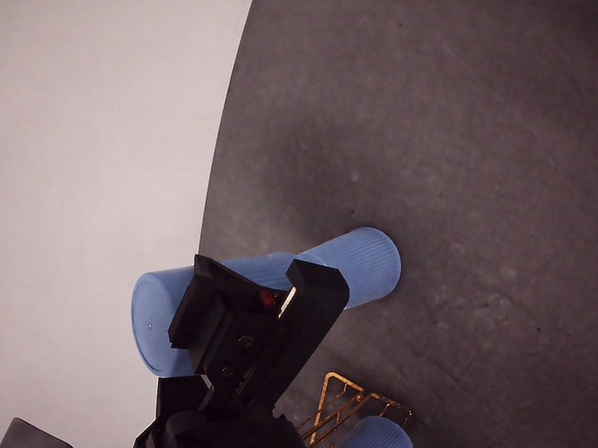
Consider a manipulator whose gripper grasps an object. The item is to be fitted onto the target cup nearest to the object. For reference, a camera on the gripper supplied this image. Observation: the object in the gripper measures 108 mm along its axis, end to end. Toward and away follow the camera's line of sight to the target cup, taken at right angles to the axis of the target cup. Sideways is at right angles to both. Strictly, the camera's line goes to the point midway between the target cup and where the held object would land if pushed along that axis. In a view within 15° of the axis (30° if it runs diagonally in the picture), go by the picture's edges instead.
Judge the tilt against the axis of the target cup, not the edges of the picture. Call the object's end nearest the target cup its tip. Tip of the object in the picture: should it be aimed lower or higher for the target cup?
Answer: higher
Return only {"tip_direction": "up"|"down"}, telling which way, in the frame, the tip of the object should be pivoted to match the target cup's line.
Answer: {"tip_direction": "up"}
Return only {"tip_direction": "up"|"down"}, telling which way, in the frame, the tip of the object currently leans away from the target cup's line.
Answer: {"tip_direction": "down"}
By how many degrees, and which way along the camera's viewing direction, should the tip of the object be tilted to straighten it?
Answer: 7° toward the camera
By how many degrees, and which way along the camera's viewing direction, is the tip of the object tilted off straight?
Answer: 7° away from the camera
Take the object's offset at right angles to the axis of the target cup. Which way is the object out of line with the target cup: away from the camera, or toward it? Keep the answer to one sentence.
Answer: It is out of line toward the camera.
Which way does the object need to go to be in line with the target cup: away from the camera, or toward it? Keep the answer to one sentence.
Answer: It needs to go away from the camera.
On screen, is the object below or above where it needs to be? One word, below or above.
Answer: below
